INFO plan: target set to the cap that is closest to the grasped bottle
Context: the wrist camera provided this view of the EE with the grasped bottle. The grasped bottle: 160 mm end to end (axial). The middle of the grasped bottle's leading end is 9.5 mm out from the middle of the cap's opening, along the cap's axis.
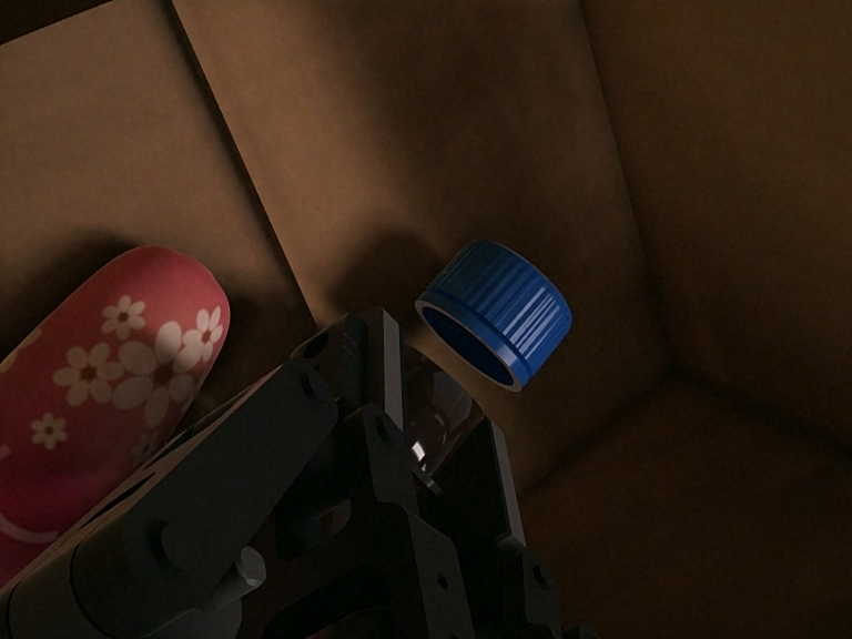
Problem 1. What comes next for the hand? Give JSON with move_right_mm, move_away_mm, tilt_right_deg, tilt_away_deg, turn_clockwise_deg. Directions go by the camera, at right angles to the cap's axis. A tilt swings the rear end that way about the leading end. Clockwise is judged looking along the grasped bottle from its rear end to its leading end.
{"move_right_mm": 0.0, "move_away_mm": 0.3, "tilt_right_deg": 0, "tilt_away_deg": 0, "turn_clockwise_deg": 0}
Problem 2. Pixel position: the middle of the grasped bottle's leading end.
[439, 379]
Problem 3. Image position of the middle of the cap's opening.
[467, 346]
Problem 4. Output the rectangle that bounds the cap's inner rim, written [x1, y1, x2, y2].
[422, 306, 514, 385]
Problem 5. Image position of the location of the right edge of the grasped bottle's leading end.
[484, 417]
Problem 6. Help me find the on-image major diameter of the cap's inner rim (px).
118 px
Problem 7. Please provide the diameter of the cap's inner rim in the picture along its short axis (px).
24 px
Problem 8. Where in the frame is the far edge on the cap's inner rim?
[459, 355]
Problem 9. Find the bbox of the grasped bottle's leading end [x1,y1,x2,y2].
[394, 340, 484, 417]
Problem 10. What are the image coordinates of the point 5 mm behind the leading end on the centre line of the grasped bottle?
[424, 396]
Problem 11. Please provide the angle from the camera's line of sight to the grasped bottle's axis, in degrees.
81°
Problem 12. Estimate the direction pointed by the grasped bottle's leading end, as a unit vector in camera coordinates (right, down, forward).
[0.65, -0.74, 0.20]
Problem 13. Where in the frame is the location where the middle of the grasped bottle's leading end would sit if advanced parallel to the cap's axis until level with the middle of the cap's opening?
[467, 346]
